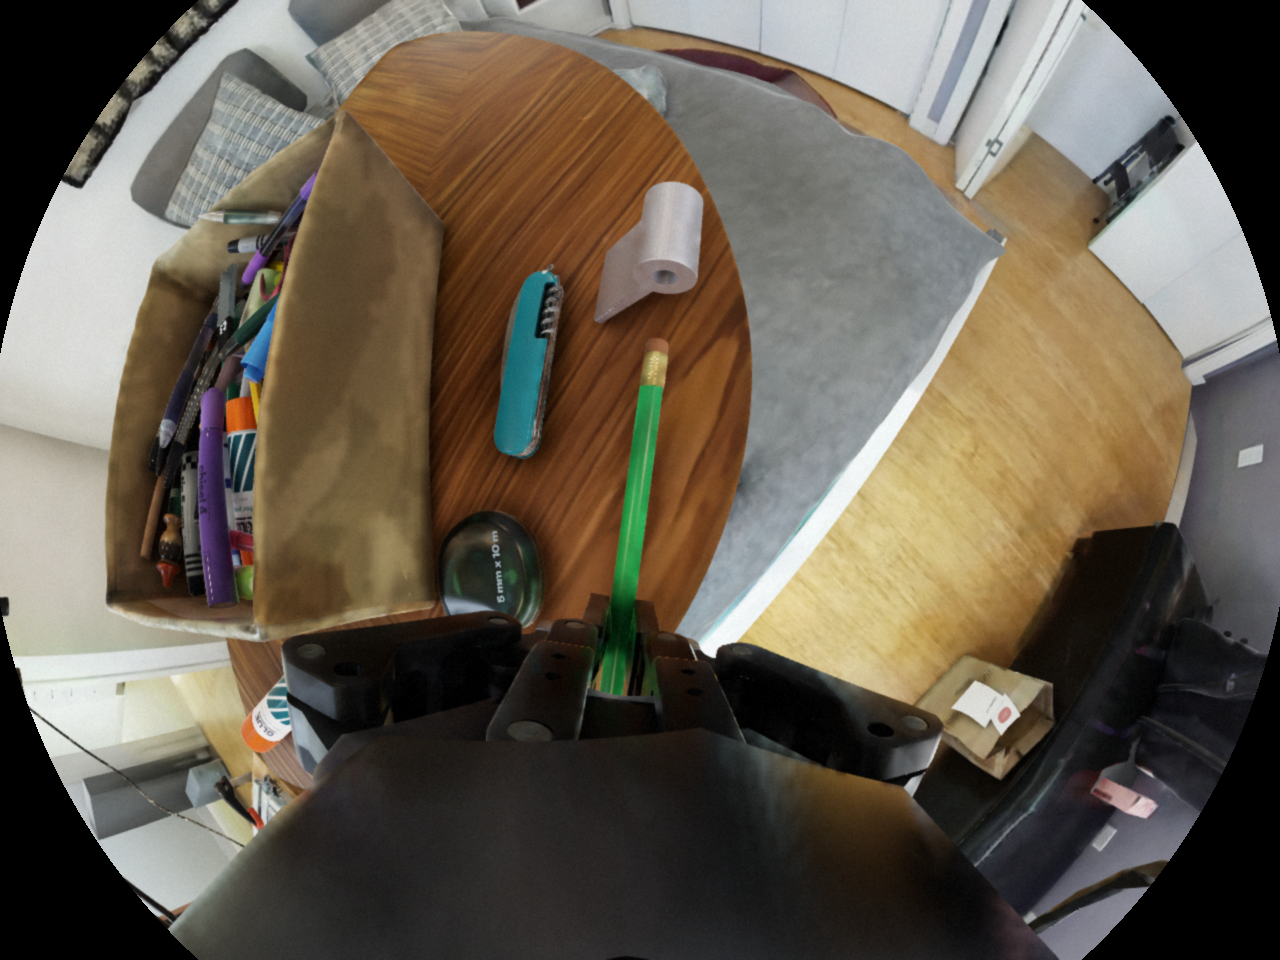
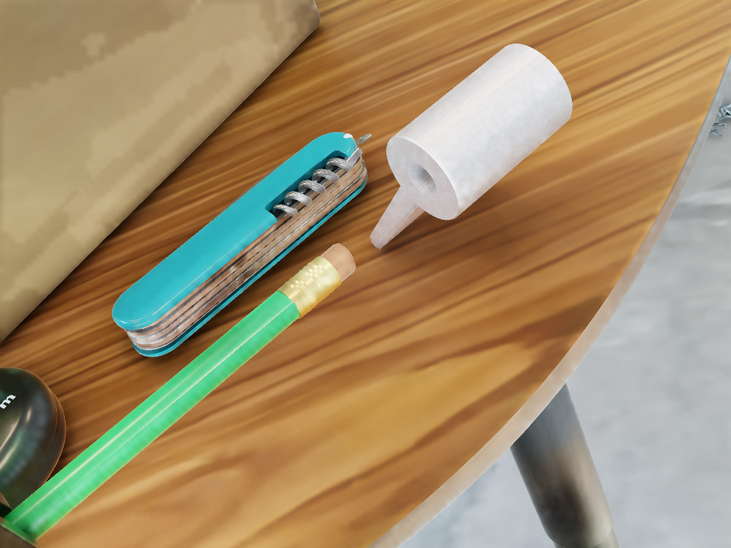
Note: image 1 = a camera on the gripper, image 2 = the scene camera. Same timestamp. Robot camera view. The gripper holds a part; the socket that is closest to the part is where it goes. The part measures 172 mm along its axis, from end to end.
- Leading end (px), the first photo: (657, 341)
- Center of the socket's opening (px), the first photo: (664, 277)
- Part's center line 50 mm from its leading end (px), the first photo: (640, 472)
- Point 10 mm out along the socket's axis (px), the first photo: (662, 298)
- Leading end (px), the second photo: (347, 254)
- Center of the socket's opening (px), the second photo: (421, 179)
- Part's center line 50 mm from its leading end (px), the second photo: (187, 390)
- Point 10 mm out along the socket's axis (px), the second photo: (392, 203)
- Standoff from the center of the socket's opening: 26.5 mm
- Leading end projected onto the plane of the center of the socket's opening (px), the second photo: (424, 190)
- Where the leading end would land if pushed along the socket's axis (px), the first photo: (665, 282)
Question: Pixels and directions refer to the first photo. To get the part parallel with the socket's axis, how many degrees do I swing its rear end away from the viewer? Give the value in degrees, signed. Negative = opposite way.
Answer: -0.9
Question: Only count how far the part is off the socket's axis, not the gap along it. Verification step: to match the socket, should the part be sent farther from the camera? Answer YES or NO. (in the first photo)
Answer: NO
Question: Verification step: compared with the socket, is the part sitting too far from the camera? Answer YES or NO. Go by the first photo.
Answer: YES
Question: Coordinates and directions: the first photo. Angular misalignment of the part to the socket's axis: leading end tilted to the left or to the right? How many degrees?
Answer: Right, 0.5°
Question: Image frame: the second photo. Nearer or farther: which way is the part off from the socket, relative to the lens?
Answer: Farther
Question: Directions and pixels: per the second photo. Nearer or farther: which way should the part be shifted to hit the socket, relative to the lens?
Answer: Nearer
